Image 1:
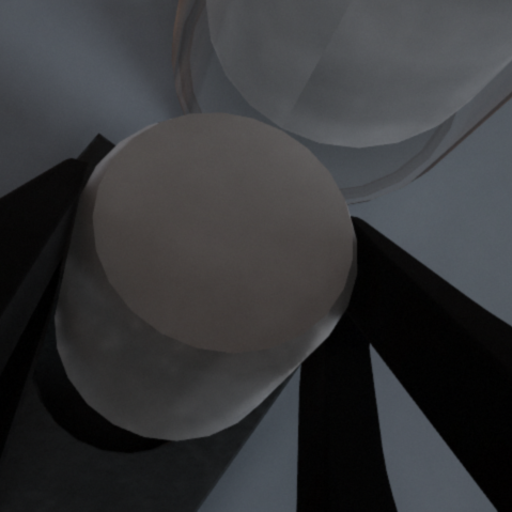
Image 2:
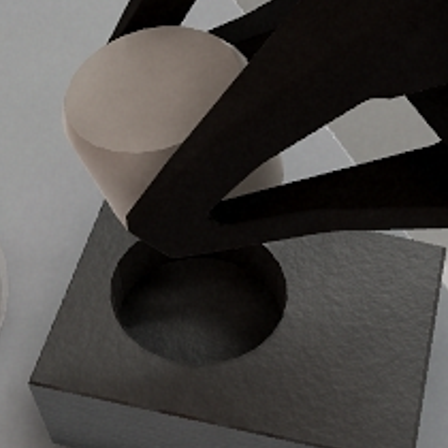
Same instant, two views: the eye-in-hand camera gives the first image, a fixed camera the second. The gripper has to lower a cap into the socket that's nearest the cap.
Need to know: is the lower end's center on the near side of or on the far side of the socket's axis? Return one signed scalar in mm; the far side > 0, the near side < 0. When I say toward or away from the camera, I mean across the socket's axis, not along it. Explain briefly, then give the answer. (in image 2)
Lower end at (197, 180), socket at (199, 289)
Gap along the axis ≈ 38.5 mm
Pushed straight in, it lands at (200, 274)
Its miss has a component of 15.6 px to the far side
Scale that way ≈ 3.43 px/mm
Offset = 15.6 / 3.43 = 4.5 mm
=> 4.5
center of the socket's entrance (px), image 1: (134, 342)
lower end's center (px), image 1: (174, 319)
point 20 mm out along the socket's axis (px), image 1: (140, 326)
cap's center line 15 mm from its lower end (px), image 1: (198, 276)
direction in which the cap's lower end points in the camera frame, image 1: [-0.19, 0.46, 0.87]
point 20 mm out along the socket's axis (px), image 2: (198, 245)
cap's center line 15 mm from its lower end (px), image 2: (176, 134)
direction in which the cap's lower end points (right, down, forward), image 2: [0.13, 0.52, 0.85]
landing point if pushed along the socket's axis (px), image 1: (155, 351)

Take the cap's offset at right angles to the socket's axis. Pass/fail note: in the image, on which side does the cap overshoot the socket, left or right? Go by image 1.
Right

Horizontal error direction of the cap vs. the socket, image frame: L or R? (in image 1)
R
